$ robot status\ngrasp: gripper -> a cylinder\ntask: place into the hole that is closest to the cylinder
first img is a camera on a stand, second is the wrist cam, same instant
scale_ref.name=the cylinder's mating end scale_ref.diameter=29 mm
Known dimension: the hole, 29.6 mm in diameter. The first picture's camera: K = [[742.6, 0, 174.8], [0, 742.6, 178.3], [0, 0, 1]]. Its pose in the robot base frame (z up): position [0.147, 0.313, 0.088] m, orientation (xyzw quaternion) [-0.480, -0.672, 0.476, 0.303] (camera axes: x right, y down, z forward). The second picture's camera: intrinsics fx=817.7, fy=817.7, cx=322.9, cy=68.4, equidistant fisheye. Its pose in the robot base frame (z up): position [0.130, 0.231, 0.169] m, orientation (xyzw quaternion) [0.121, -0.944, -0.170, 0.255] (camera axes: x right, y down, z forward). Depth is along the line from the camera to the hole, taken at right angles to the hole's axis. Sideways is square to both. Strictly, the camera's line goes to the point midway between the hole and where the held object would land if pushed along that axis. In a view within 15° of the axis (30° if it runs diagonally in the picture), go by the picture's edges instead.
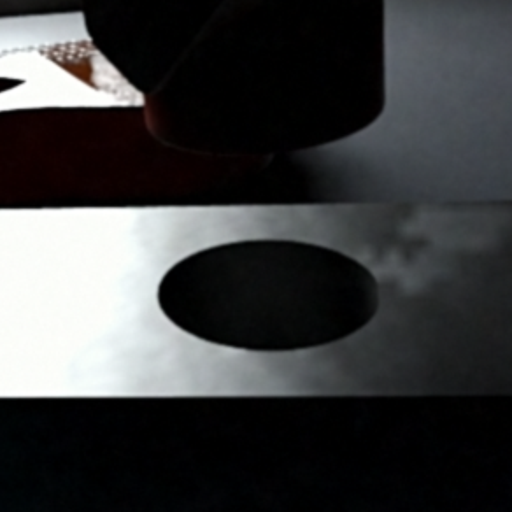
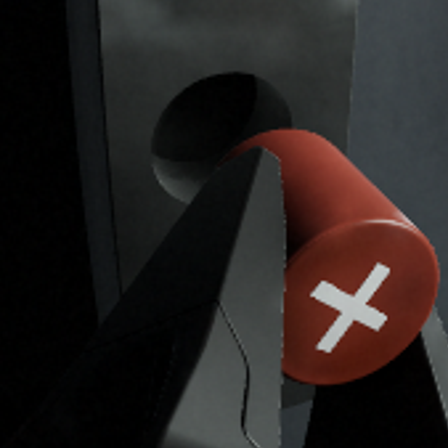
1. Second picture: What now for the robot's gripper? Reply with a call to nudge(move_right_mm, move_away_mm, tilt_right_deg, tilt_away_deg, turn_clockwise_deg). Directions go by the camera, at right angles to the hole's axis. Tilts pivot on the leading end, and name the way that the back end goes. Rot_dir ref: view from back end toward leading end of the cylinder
nudge(-0.7, -0.1, -1, 4, 0)
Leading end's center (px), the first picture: (263,115)
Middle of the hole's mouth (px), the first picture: (267,287)
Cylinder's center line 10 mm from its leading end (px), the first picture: (257,35)
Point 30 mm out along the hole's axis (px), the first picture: (265,67)
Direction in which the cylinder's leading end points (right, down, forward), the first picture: [0.12, 0.92, 0.38]
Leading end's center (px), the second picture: (274,204)
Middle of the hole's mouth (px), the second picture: (223,142)
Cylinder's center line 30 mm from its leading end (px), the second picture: (352,299)
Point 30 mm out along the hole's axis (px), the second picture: (285,225)
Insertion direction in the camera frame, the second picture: [-0.44, -0.38, 0.81]
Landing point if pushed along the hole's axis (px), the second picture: (226,141)
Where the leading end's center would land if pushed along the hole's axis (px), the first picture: (265,285)
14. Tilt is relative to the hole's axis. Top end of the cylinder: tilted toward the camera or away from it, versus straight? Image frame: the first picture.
Toward
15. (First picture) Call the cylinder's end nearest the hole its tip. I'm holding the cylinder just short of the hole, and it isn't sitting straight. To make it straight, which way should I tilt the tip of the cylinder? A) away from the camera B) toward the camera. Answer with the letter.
B
